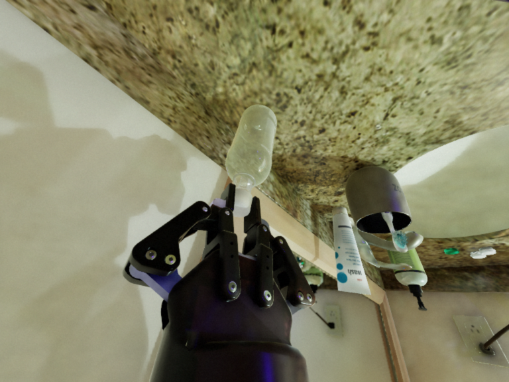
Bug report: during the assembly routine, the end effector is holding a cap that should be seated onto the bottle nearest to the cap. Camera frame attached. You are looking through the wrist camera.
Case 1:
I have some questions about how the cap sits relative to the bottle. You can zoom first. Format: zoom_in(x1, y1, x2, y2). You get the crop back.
zoom_in(180, 140, 280, 240)
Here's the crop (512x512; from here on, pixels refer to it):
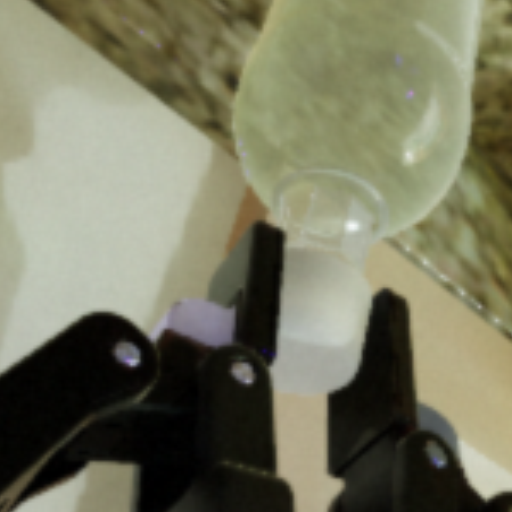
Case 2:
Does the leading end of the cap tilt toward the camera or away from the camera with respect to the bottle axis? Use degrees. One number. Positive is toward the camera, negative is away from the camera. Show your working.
Leading end at (307, 288)
10 mm back along its center line: (298, 326)
If it were straight, that would be at (298, 327)
The difference has a component of 0.4 px toward the camera
At about 2.56 px/mm, that's 0.4 / 2.56 = 0.2 mm
Its tail end leans asin(0.2 / 10) = 1° that way, so its leading end points away from the camera
Answer: -1
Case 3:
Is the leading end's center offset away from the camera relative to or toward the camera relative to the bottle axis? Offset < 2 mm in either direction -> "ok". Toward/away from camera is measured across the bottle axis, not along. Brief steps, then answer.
Leading end at (307, 288), bottle at (314, 270)
Gap along the axis ≈ 7.6 mm
Pushed straight on, it lands at (314, 261)
Its miss has a component of 8.9 px toward the camera
Scale that way ≈ 2.65 px/mm
Offset = 8.9 / 2.65 = 3.4 mm
Answer: Toward
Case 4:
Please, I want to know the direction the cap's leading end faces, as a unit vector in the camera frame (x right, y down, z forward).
[0.13, -0.77, 0.62]
